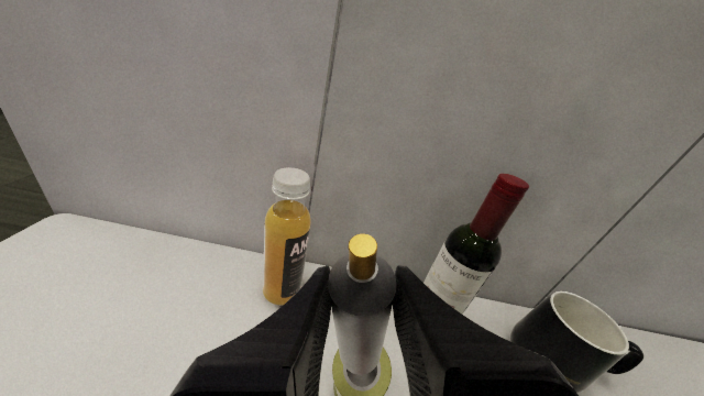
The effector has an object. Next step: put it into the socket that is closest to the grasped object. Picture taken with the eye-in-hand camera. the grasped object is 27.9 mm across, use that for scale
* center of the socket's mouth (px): (361, 367)
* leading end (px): (360, 350)
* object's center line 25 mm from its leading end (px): (360, 338)
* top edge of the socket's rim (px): (361, 350)
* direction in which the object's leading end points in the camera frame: [0.01, 0.71, 0.70]
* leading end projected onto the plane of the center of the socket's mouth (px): (358, 376)
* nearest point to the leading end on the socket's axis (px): (364, 340)
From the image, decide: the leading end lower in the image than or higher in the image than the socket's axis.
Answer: lower
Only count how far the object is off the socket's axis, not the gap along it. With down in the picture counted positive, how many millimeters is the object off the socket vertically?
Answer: 6.6 mm
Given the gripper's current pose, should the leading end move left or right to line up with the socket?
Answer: right
